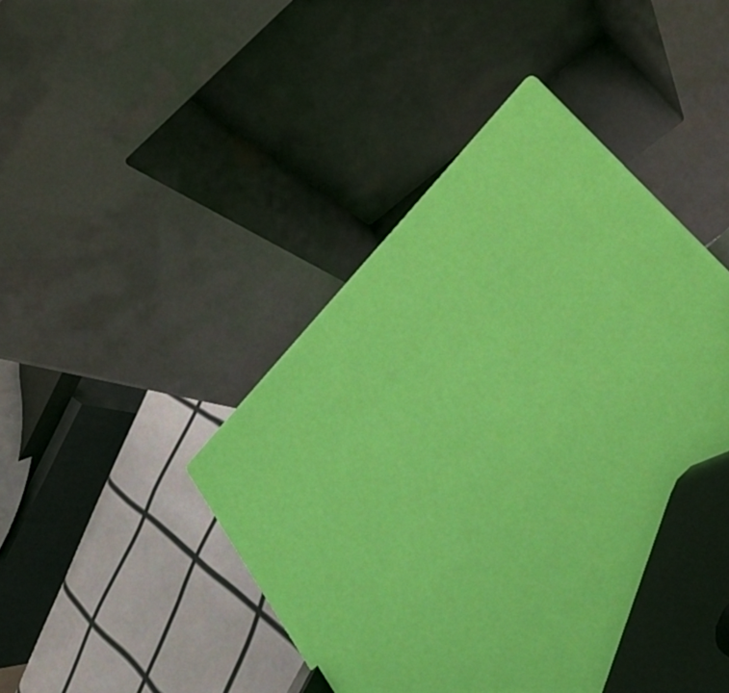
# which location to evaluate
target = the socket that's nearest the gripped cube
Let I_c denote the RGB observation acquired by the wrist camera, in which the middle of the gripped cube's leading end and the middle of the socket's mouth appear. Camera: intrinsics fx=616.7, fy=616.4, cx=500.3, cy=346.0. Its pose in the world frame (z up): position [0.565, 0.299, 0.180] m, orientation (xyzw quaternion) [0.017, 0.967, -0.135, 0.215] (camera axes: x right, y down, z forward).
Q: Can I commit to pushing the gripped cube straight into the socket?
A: Not yet. Swing the gripped cube's tail end 9.7 deg to the left and 12.2 deg toward the viewer, pivoting on its leading end. Twist it 7.4 deg clockwise, as seen from its tail end. Move the gripped cube 16 mm to the right and 13 mm toward the viewer. Then guide it straight in.
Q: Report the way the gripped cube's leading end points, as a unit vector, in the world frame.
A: [0.59, -0.77, 0.24]
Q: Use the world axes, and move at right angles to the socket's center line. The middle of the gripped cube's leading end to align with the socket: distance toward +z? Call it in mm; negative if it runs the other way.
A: +9
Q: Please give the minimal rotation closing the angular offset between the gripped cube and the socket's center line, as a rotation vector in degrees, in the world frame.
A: [12, 7, -7]
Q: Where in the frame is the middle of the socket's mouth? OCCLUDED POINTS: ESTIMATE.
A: [466, 136]
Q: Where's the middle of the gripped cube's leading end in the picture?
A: [457, 307]
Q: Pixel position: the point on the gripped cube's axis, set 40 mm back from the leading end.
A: [607, 490]
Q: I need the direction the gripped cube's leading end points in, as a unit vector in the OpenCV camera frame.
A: [-0.62, -0.75, 0.24]
